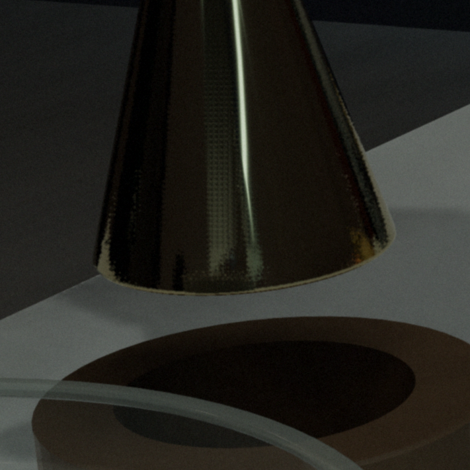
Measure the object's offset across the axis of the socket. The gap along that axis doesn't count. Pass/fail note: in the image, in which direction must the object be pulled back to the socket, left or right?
Right
